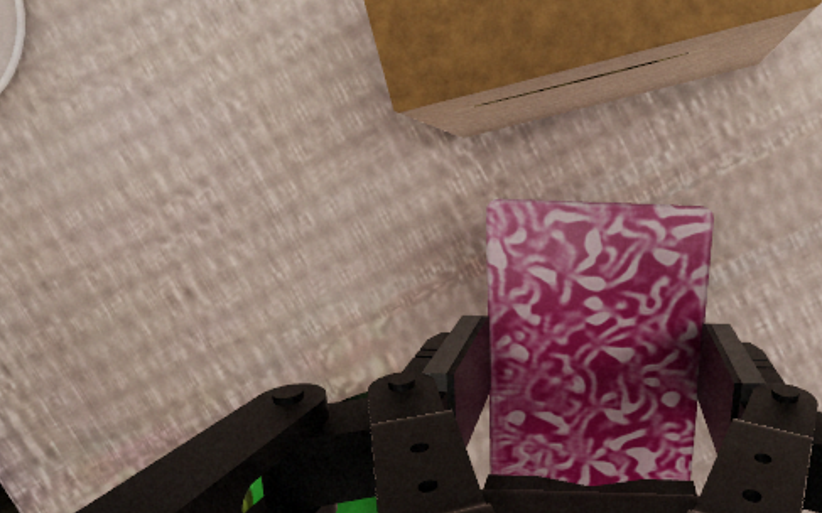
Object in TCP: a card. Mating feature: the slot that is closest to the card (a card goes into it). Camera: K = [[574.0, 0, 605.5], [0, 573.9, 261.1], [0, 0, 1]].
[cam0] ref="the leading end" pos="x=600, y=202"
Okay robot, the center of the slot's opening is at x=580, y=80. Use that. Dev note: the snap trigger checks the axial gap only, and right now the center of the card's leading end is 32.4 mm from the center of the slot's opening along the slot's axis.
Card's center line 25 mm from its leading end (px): x=597, y=297
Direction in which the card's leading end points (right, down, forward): [0.04, -0.96, -0.26]
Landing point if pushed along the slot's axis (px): x=569, y=71
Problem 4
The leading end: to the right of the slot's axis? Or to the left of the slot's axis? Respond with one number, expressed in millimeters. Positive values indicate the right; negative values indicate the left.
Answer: -2.3
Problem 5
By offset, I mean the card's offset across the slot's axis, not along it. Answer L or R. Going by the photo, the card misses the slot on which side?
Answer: L
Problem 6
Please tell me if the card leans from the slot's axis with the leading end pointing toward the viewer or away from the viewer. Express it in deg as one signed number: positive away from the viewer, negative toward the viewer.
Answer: -10
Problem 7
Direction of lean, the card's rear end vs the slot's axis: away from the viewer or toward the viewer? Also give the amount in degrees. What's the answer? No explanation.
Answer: 10 deg away
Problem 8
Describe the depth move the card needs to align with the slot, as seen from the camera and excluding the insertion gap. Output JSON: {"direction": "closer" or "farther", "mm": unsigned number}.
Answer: {"direction": "farther", "mm": 12.6}
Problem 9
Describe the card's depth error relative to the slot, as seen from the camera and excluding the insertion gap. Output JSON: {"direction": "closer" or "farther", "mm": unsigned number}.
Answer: {"direction": "closer", "mm": 12.6}
